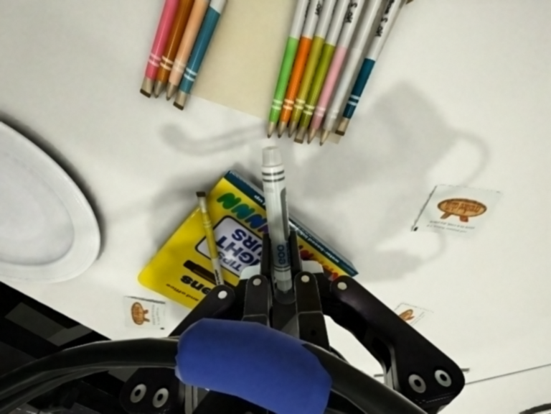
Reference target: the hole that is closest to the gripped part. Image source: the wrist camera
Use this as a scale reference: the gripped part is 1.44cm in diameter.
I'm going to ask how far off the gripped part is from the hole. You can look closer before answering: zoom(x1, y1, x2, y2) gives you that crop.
zoom(230, 220, 330, 320)
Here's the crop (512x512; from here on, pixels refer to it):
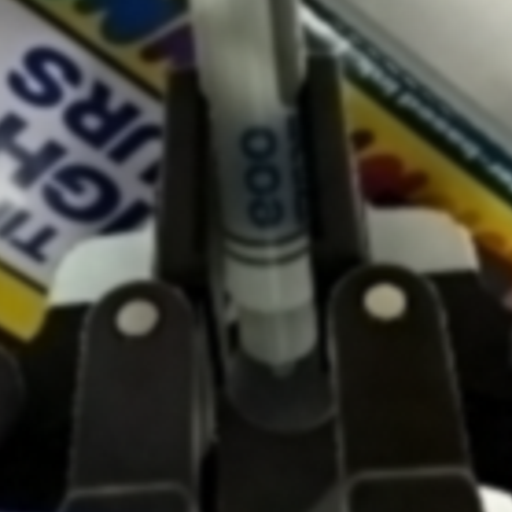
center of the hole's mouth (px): [285, 378]
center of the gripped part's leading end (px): [282, 373]
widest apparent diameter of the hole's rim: 112 px
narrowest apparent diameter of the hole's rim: 94 px
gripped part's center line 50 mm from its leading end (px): [254, 95]
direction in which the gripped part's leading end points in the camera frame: [0.10, 0.91, 0.40]

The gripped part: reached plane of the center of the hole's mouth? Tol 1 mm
yes
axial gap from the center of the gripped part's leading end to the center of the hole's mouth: 0.7 mm
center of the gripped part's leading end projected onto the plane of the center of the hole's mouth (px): [282, 376]
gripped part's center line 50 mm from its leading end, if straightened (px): [292, 122]

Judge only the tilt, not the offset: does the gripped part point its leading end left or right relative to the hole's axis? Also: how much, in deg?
right, 6 degrees

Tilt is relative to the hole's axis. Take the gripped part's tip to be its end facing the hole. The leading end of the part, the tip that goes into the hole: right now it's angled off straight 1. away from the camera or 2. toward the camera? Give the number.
2

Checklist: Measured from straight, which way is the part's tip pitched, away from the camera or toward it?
The tip is pitched 7° toward the camera.
